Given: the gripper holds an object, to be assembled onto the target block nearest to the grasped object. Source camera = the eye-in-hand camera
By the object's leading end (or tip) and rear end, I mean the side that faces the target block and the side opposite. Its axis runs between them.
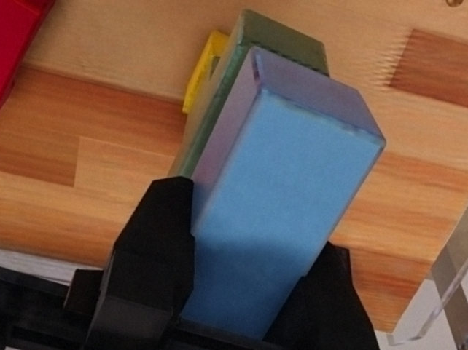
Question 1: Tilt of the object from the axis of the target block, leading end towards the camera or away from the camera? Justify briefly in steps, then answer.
If it were straight, the object would be seen about 36° from end-on
It's seen about 33° from end-on
Its rear end leans 36 - 33 = 3° towards the camera, so its leading end points away from the camera
Final answer: Away
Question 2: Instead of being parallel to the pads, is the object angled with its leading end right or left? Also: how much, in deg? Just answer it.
0°
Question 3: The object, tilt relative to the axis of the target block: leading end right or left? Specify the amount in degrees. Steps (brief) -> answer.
Leading end at (233, 214)
20 mm back along its center line: (235, 259)
If it were straight, that would be at (230, 263)
The difference has a component of 5.0 px right
At about 4.16 px/mm, that's 5.0 / 4.16 = 1.2 mm
Its rear end leans asin(1.2 / 20) = 3° that way, so its leading end points left
Final answer: 3° left
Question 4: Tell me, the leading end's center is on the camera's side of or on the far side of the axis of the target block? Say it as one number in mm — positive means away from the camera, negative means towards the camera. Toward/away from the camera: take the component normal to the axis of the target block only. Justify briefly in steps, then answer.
Leading end at (233, 214), target block at (228, 172)
Gap along the axis ≈ 38.3 mm
Pushed straight on, it lands at (236, 142)
Its miss has a component of 30.7 px towards the camera
Scale that way ≈ 2.66 px/mm
Offset = 30.7 / 2.66 = 11.5 mm
Final answer: -11.5
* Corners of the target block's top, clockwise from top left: (240, 37), (333, 78), (219, 276), (141, 250)
